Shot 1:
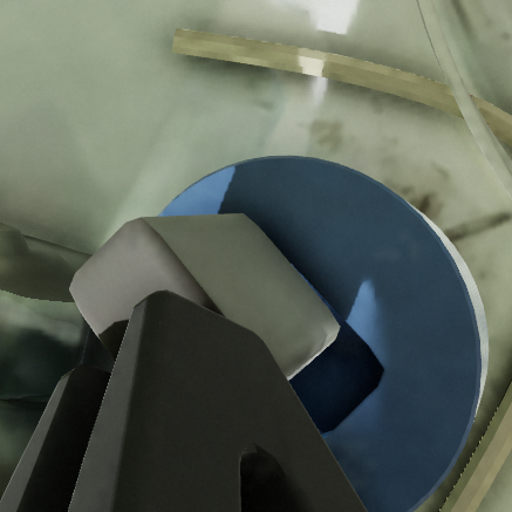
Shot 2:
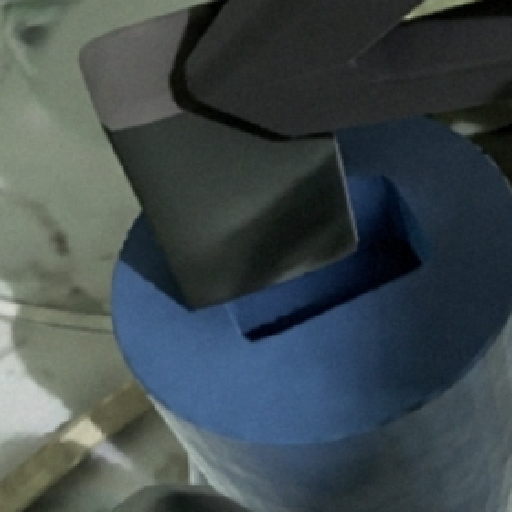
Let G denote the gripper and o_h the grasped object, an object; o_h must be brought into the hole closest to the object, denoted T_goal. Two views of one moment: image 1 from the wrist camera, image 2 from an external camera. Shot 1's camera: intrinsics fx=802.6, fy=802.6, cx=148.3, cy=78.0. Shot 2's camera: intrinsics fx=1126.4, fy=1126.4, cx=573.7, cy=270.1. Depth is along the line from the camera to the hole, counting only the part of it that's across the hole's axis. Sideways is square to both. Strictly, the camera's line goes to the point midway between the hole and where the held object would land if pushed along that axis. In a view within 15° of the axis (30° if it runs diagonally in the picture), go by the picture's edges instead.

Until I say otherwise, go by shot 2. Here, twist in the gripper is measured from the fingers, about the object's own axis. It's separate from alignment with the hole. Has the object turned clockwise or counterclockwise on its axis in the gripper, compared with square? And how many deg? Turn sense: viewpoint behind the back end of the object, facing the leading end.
10° counterclockwise
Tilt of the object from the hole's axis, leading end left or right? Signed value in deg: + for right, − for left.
-3
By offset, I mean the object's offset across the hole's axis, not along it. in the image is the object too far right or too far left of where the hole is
too far left
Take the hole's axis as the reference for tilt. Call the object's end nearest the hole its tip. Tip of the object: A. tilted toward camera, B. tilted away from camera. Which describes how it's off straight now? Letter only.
B
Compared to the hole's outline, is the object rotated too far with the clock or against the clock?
with
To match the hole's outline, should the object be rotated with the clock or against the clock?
against
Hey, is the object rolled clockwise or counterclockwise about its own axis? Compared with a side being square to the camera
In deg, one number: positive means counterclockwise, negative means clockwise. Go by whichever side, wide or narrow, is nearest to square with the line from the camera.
3
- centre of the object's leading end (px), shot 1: (262, 294)
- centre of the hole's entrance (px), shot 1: (280, 339)
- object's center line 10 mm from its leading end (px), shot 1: (240, 302)
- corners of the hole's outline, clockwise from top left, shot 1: (259, 229), (393, 371), (303, 459), (180, 310)
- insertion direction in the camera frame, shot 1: [0.41, 0.23, 0.89]
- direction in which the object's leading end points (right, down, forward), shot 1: [0.43, 0.14, 0.89]
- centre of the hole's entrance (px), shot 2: (319, 254)
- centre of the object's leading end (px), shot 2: (265, 248)
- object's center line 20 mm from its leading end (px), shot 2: (231, 150)
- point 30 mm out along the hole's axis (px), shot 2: (256, 89)
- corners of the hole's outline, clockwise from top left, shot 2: (198, 250), (385, 168), (441, 257), (245, 349)
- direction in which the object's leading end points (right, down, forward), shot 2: [-0.04, 0.53, 0.84]
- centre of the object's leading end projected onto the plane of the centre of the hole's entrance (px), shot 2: (268, 257)
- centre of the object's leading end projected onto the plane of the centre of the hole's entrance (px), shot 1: (266, 294)
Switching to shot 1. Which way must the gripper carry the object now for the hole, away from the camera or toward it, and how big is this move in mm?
Toward the camera, 0.9 mm.
